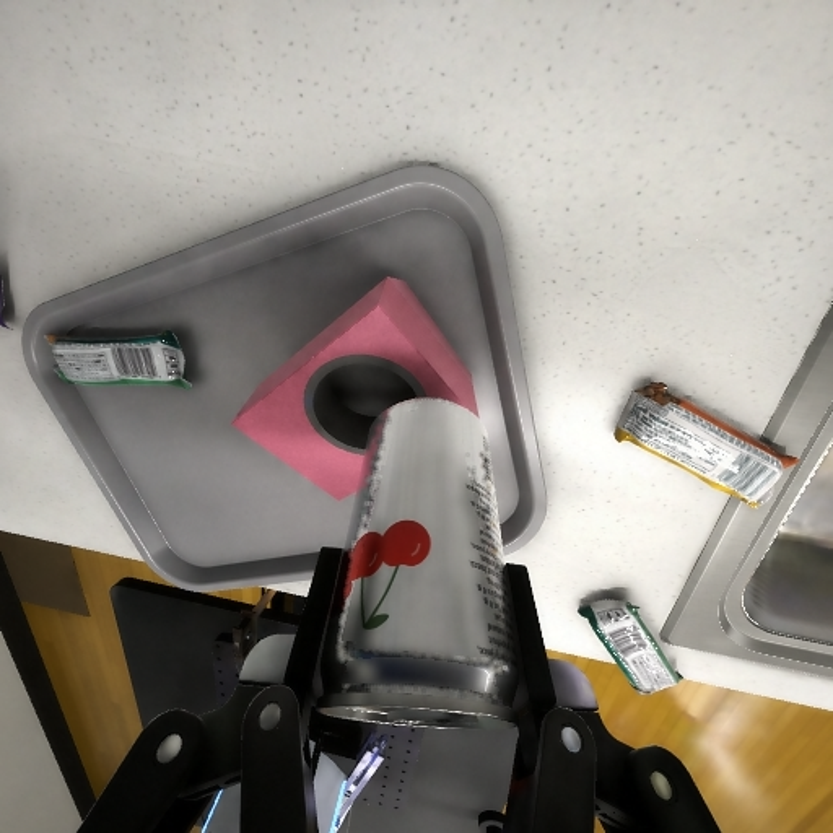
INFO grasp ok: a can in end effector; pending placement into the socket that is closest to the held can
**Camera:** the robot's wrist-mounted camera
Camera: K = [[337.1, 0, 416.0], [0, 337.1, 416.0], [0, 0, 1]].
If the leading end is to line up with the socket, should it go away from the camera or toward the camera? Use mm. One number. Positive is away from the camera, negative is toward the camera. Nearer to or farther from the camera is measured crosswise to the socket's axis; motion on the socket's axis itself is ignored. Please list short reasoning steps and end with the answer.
Leading end at (428, 432), socket at (366, 410)
Gap along the axis ≈ 27.5 mm
Pushed straight in, it lands at (428, 400)
Its miss has a component of 17.6 px toward the camera
Scale that way ≈ 1.43 px/mm
Offset = 17.6 / 1.43 = 12.3 mm
Answer: 12.3
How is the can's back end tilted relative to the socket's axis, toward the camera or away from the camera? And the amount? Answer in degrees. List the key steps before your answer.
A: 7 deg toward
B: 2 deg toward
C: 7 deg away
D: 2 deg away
If it were straight, the can would be seen about 40° from end-on
It's seen about 47° from end-on
Its back end leans 47 - 40 = 7° away from the camera, so its leading end points toward the camera
Answer: C
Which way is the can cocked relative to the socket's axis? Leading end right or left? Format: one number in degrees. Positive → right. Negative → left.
1
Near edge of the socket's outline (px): (369, 364)
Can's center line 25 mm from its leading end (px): (426, 474)
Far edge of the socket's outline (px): (364, 449)
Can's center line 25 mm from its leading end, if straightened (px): (428, 469)
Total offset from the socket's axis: 35.9 mm
